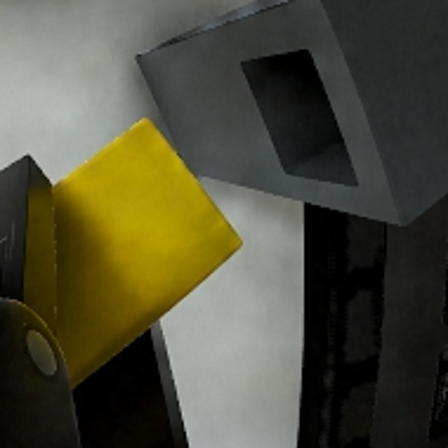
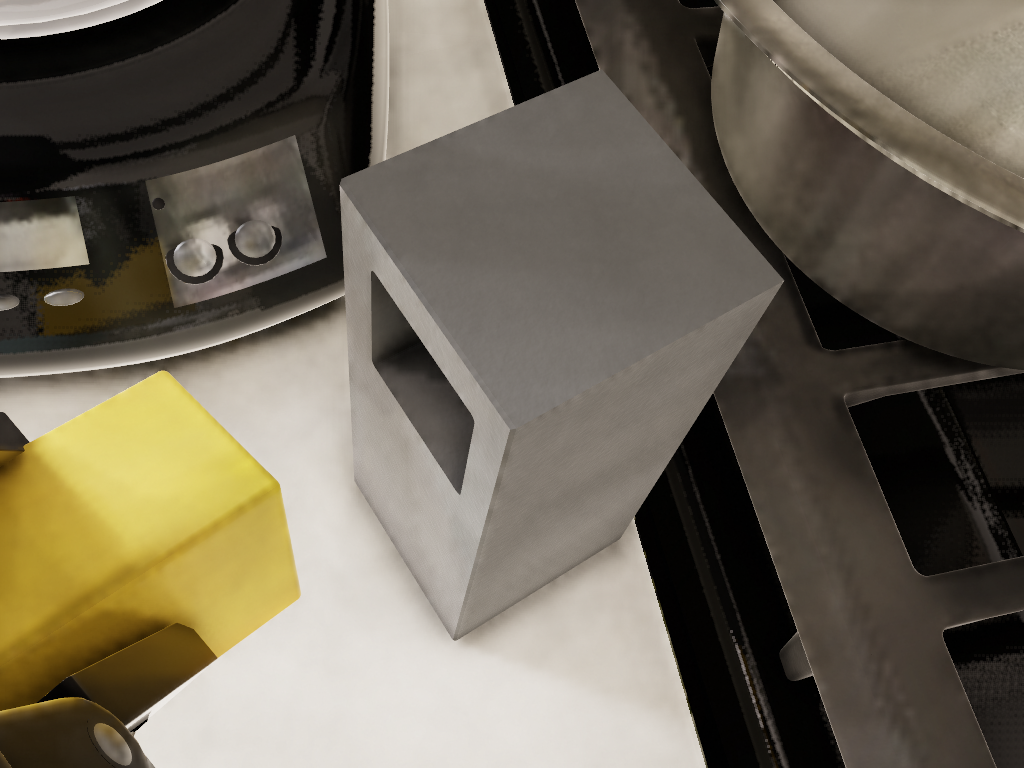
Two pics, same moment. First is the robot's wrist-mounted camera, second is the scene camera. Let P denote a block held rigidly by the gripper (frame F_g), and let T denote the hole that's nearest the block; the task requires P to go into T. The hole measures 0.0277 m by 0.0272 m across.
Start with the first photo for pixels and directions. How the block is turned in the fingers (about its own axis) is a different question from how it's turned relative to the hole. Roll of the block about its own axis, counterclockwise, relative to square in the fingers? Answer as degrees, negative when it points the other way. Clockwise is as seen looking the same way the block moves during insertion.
+27.0
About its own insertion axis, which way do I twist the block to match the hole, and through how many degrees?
Clockwise, through 13.9 degrees.
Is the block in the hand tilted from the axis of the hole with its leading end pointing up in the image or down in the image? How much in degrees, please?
up, 10.6°
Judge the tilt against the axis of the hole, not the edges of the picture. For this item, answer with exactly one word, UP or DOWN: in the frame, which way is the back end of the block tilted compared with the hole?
DOWN
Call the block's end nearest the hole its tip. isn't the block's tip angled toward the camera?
no
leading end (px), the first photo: [173, 191]
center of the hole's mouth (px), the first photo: [296, 119]
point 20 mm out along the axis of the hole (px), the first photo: [213, 166]
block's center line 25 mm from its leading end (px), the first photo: [65, 277]
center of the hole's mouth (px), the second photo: [417, 388]
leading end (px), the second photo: [236, 484]
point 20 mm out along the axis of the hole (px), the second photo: [295, 451]
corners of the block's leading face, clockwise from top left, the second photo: [164, 364], [283, 482], [305, 598], [199, 485]
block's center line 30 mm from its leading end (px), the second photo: [29, 617]
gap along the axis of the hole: 29.1 mm
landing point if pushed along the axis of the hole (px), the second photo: [419, 390]
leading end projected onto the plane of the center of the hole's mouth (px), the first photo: [297, 121]
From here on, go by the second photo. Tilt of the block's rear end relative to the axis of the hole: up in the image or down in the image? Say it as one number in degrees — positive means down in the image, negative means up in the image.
+5.3
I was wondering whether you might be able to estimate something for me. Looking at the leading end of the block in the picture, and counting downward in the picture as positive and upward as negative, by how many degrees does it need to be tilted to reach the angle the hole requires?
+5.3°
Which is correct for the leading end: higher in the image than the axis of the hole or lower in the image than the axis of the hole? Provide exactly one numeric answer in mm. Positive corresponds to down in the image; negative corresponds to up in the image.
+0.4
